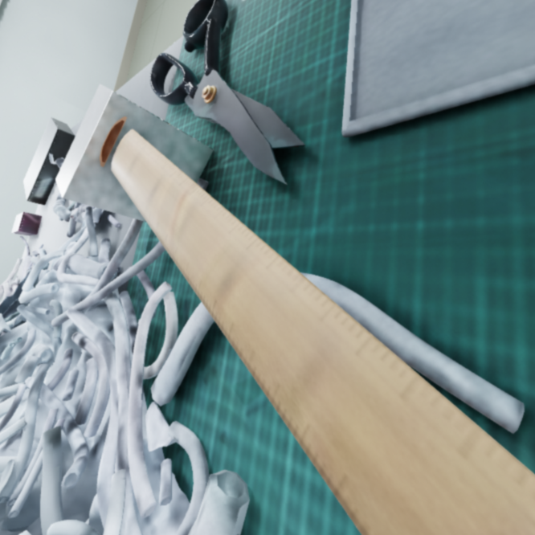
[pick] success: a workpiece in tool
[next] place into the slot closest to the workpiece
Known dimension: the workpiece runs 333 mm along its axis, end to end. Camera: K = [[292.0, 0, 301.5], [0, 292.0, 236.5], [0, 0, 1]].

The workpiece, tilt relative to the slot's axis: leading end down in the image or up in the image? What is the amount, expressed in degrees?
Up, 1°

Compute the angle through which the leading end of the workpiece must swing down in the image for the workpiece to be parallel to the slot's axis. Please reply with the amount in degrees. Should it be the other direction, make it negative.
1

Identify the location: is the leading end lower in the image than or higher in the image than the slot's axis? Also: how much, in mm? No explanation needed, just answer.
Lower, 2.0 mm

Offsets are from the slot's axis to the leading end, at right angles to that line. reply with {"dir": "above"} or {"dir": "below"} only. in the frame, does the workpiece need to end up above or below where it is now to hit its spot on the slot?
{"dir": "above"}
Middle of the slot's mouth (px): (110, 140)
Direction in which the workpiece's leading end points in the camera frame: [-0.63, -0.46, 0.63]
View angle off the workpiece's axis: 18°
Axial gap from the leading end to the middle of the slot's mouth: 13.9 mm
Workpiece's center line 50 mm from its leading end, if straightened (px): (148, 176)
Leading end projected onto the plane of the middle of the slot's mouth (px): (114, 143)
